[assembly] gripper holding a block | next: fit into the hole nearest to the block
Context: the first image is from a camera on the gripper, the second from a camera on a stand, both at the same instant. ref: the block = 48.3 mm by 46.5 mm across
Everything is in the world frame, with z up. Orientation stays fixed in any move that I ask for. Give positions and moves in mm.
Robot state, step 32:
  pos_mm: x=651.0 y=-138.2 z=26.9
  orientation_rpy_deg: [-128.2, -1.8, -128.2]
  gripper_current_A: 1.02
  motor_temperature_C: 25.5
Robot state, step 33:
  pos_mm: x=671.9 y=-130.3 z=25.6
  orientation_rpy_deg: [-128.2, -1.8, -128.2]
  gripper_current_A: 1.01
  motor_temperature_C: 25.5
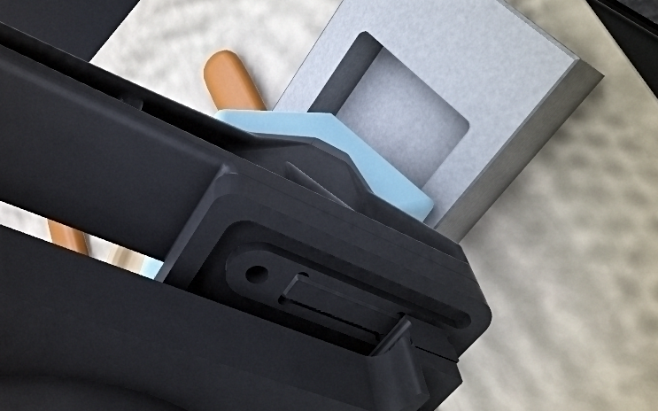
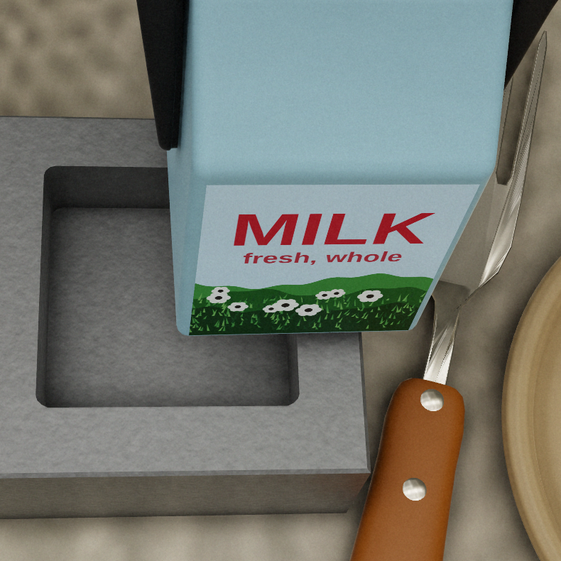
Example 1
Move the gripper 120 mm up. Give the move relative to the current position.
x=0.0 y=0.0 z=120.0
